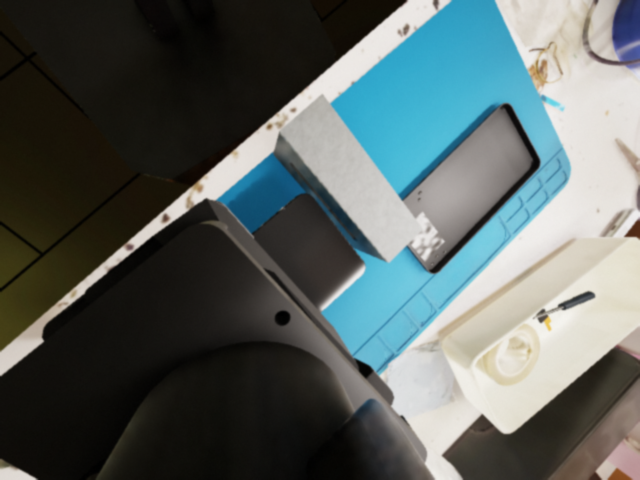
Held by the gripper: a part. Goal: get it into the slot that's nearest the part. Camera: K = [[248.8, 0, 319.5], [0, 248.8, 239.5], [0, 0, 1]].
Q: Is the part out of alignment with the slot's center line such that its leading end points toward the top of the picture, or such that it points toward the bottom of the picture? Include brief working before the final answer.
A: Leading end at (338, 230)
30 mm back along its center line: (304, 260)
If it were straight, that would be at (305, 261)
The difference has a component of 1.8 px toward the top of the picture
At about 1.53 px/mm, that's 1.8 / 1.53 = 1.2 mm
Its back end leans asin(1.2 / 30) = 2° that way, so its leading end points toward the bottom of the picture
=> Down

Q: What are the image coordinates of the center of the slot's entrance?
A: (325, 204)

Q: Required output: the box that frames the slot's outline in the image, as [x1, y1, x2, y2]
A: [289, 161, 358, 241]

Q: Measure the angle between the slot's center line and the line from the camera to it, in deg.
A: 78°

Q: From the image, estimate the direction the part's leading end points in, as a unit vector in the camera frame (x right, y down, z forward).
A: [0.75, -0.65, 0.09]

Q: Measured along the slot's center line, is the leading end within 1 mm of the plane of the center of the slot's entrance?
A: No

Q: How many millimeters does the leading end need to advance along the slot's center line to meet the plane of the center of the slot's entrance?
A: 6.2 mm

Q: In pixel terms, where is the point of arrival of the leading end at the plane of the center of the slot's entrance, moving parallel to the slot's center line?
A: (344, 223)
